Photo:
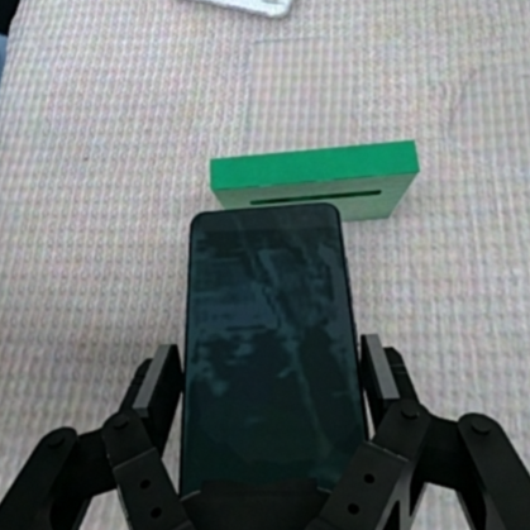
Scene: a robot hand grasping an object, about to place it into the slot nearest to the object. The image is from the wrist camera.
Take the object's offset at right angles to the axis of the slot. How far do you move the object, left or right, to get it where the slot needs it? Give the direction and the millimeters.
27.7 mm right
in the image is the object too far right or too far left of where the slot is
too far left
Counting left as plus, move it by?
-27.7 mm
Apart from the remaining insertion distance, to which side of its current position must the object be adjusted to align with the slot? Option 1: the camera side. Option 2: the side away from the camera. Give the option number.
2
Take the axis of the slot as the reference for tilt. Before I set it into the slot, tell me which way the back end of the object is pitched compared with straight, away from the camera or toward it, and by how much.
Toward the camera by 10.0°
